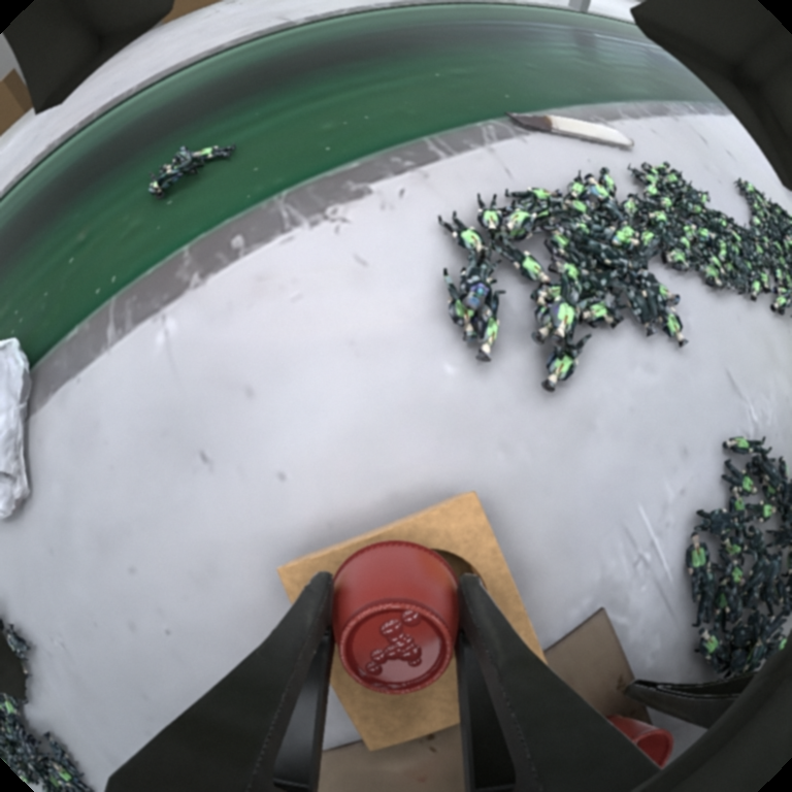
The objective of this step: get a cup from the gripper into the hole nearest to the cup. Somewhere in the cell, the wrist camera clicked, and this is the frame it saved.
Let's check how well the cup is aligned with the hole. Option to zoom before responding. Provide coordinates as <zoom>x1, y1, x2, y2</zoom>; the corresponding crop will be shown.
<zoom>180, 430, 500, 750</zoom>
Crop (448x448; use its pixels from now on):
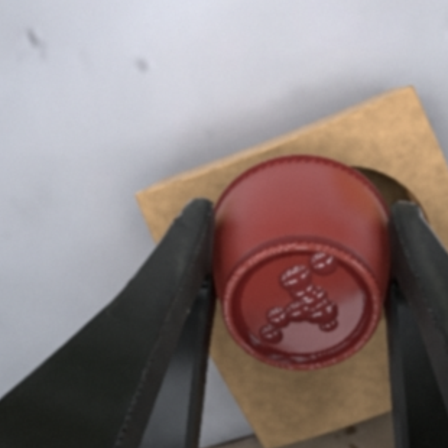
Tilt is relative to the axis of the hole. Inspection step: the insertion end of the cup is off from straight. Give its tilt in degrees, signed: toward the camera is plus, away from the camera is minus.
6°
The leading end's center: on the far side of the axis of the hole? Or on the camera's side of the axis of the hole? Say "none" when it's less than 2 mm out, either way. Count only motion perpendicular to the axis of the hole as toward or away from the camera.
Camera's side
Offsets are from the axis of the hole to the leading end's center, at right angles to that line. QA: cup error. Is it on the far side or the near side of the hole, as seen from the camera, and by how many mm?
Near side, 6.1 mm
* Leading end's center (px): (300, 239)
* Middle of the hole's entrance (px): (344, 251)
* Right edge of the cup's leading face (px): (391, 222)
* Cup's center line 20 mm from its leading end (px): (301, 280)
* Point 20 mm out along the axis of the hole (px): (353, 280)
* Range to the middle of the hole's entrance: 12.1 cm
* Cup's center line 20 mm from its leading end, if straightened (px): (302, 268)
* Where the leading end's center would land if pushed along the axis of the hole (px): (300, 233)
